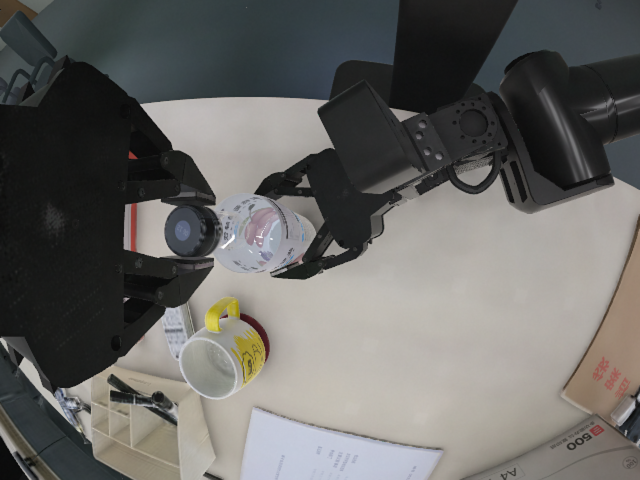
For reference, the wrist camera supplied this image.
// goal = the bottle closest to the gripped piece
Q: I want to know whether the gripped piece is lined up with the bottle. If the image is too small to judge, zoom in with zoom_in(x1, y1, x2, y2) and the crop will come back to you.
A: zoom_in(160, 190, 260, 290)
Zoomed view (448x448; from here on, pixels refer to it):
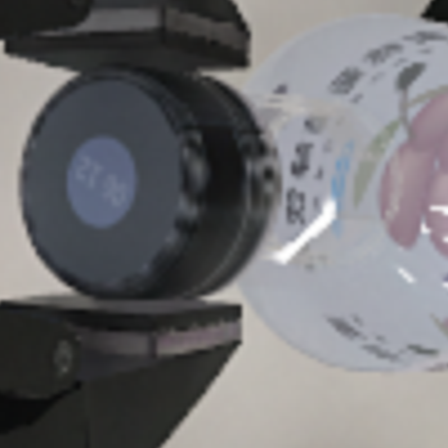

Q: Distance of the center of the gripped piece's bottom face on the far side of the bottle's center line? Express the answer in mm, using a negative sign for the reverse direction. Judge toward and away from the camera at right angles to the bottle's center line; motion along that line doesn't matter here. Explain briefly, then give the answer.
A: Leading end at (186, 186), bottle at (263, 175)
Gap along the axis ≈ 14.1 mm
Pushed straight on, it lands at (236, 191)
Its miss has a component of 24.7 px further from the camera
Scale that way ≈ 5.66 px/mm
Offset = 24.7 / 5.66 = 4.4 mm
Final answer: 4.4

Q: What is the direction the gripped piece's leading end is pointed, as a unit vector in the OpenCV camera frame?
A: [0.16, 0.01, 0.99]

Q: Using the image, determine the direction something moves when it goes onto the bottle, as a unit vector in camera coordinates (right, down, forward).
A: [0.16, 0.03, 0.99]

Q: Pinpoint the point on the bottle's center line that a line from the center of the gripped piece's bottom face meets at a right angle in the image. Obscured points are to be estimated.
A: (214, 168)
